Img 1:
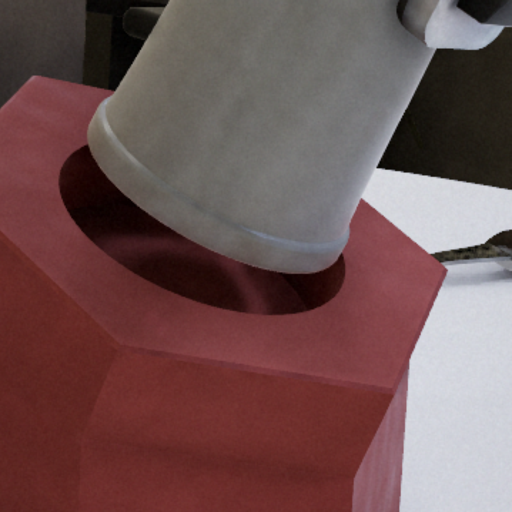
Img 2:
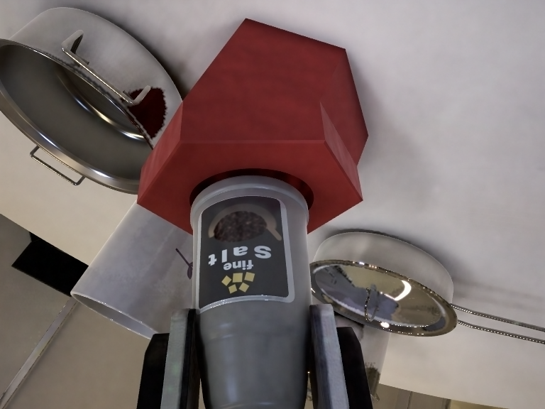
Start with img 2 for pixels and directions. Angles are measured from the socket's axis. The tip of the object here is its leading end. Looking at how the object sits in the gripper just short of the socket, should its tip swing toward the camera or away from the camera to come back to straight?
Its tip should swing 9° toward the camera.
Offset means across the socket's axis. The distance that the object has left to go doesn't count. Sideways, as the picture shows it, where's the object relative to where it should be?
Too far left
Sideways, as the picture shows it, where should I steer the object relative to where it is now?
Further right
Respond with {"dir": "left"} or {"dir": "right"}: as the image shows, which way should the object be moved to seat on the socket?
{"dir": "right"}
